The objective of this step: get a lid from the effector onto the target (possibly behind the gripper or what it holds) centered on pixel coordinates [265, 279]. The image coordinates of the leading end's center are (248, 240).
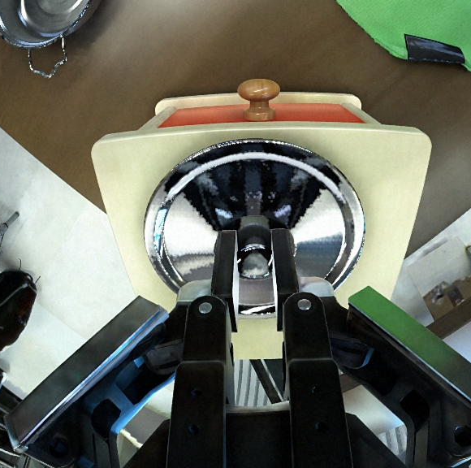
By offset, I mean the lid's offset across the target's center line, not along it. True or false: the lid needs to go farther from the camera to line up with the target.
True
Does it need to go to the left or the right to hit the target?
right
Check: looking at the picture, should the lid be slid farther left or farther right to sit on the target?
Farther right
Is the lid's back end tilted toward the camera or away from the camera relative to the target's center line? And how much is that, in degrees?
away, 1 degree
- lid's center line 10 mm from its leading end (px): (248, 255)
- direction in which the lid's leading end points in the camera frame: [-0.04, -0.59, 0.81]
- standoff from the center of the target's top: 0.44 cm
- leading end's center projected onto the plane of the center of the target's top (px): (248, 234)
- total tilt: 2 degrees
